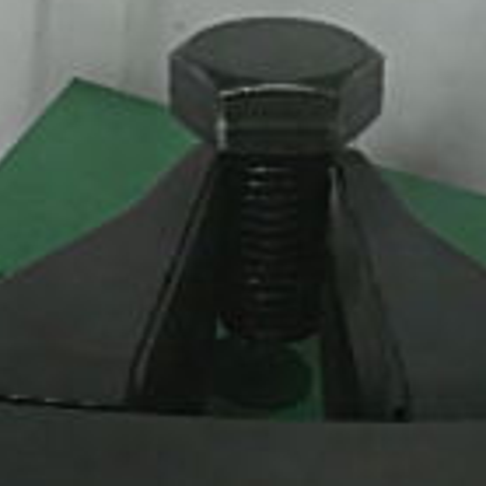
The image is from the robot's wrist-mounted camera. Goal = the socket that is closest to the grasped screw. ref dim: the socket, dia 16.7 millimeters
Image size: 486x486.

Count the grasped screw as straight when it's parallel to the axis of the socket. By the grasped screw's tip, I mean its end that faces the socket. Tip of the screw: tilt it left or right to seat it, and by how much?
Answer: Left by 12°
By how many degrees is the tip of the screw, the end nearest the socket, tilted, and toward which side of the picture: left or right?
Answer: 12° to the right
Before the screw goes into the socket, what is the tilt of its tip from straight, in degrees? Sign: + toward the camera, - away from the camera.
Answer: +2°
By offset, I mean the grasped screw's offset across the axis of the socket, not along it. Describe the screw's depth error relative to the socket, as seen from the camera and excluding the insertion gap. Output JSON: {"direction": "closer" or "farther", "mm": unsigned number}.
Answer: {"direction": "closer", "mm": 2.3}
